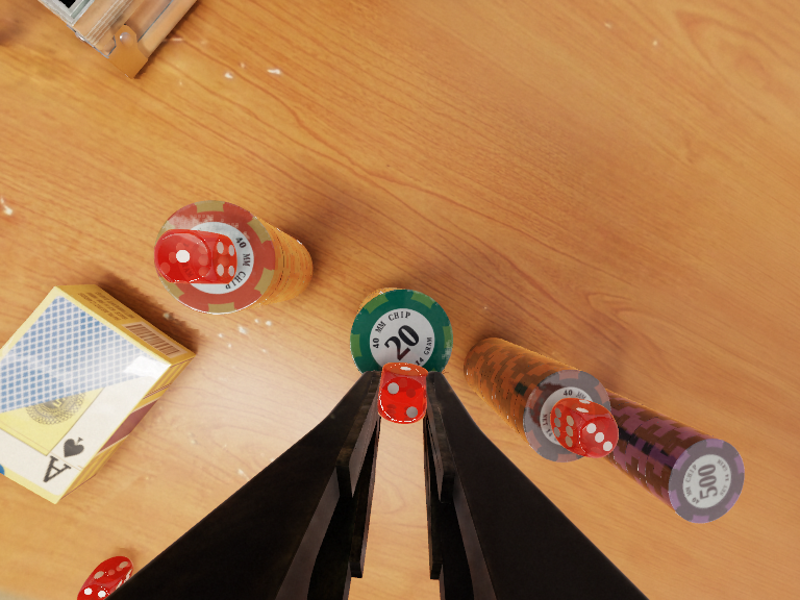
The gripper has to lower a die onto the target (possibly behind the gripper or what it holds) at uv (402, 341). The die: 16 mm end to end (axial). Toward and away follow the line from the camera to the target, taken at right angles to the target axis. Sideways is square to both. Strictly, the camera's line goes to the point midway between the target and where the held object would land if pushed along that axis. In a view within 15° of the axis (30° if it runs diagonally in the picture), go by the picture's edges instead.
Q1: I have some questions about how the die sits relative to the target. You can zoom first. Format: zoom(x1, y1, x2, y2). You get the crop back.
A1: zoom(250, 250, 520, 520)
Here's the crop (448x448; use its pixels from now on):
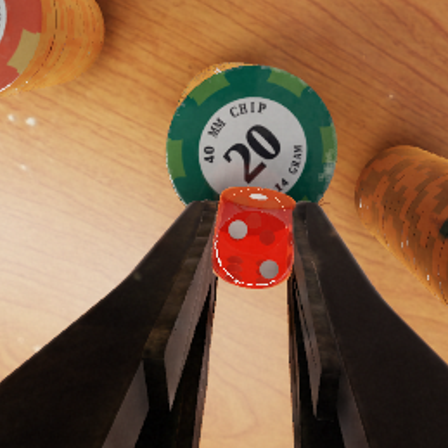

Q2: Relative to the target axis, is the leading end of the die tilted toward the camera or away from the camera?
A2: away

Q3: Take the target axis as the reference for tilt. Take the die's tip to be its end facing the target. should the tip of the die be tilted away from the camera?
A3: no

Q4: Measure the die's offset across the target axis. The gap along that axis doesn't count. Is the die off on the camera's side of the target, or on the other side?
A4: the other side

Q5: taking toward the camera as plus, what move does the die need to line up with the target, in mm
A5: +14.0 mm

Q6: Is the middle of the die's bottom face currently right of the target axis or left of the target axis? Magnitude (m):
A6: 0.0062 m left

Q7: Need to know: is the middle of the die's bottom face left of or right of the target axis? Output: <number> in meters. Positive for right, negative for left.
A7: -0.0062

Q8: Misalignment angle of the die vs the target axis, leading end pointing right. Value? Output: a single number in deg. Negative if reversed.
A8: +6.5
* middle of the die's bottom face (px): [254, 220]
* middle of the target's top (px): [253, 151]
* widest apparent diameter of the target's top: 174 px
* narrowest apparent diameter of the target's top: 168 px
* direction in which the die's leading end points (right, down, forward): [0.02, -0.04, 1.00]
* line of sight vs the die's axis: 19.5°
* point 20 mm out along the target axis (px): [266, 174]

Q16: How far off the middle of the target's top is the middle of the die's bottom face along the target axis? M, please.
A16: Can't tell exactly from nearly end-on: about 0.0000 to 0.0080 m. A look from the side would settle it.
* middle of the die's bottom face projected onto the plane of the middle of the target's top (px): [252, 216]
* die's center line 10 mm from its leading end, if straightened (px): [260, 238]
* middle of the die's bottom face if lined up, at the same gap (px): [254, 153]
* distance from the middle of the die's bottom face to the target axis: 0.0153 m
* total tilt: 7.5°
